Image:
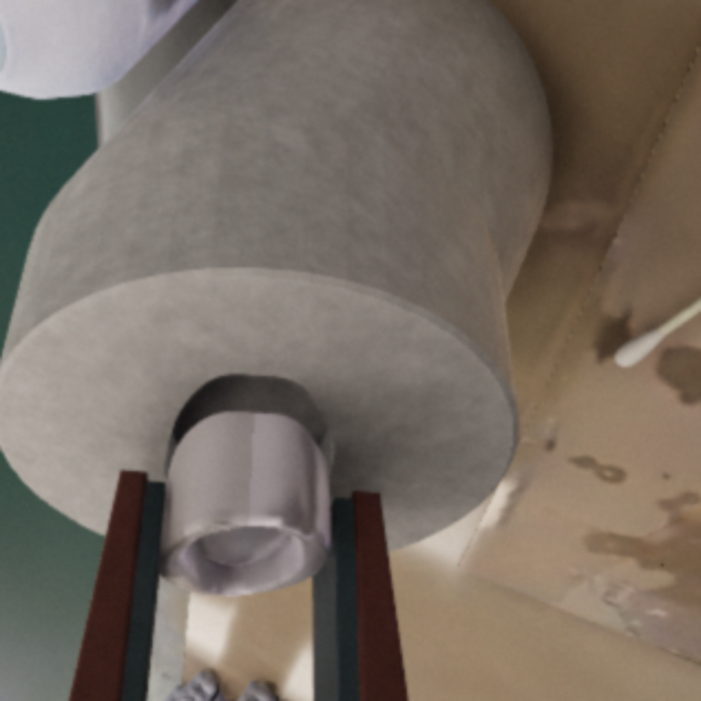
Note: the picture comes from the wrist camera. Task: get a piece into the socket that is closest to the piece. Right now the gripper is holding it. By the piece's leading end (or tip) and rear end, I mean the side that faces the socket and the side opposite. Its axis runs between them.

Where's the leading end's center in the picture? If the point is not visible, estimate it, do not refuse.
(245, 481)
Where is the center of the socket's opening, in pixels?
(247, 463)
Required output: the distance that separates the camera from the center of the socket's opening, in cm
13.8 cm
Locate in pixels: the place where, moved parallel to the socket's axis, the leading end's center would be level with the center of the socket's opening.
(246, 463)
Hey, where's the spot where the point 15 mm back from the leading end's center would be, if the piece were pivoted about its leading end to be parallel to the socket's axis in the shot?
(240, 558)
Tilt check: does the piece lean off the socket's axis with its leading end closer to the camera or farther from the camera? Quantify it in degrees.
closer, 6 deg
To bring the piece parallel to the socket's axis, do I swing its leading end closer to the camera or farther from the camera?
farther
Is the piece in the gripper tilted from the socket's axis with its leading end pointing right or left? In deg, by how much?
left, 1 deg
